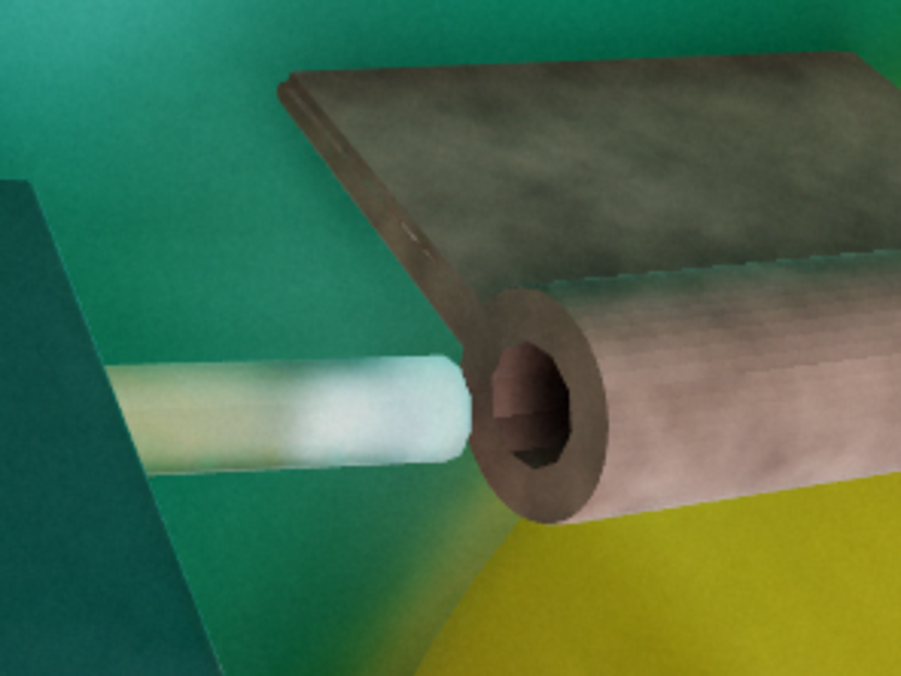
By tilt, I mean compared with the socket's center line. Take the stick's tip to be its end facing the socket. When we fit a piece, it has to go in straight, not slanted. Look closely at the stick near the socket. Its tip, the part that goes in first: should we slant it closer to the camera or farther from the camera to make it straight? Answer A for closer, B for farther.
B

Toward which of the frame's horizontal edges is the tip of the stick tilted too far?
Toward the bottom edge

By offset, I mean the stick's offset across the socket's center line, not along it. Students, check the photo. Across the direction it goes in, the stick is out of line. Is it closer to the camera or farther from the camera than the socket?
Farther

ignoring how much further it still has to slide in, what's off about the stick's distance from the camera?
it's too far
